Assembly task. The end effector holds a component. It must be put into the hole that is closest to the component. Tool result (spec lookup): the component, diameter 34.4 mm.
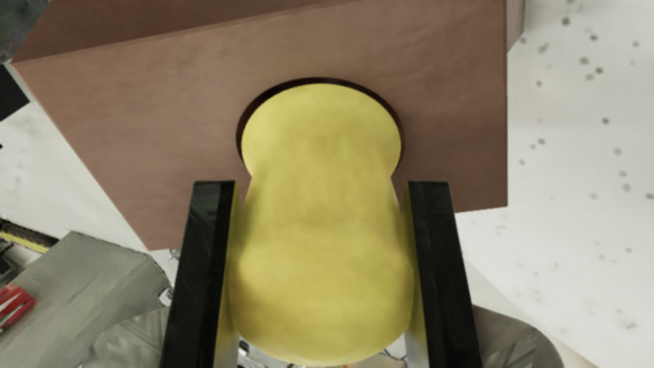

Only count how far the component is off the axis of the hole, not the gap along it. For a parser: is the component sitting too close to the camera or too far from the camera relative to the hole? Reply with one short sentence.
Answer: It is too close to the camera.
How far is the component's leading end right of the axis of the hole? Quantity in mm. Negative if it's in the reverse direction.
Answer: 0.2
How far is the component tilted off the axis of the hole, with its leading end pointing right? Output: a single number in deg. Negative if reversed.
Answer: -2
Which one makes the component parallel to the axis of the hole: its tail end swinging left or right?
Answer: left
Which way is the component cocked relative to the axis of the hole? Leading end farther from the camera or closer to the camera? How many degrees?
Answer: farther, 5°
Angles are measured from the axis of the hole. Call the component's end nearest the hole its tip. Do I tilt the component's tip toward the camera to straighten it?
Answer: Yes.
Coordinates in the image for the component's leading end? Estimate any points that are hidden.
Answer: [321, 149]
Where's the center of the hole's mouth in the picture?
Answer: [320, 145]
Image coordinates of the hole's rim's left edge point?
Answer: [235, 142]
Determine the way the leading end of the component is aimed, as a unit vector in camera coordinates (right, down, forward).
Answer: [-0.01, -0.67, 0.74]
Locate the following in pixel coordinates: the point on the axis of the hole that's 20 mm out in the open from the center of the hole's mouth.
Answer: [317, 215]
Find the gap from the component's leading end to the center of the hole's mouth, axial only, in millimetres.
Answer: 2.0 mm
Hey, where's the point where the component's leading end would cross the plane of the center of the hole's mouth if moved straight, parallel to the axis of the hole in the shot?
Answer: [321, 143]
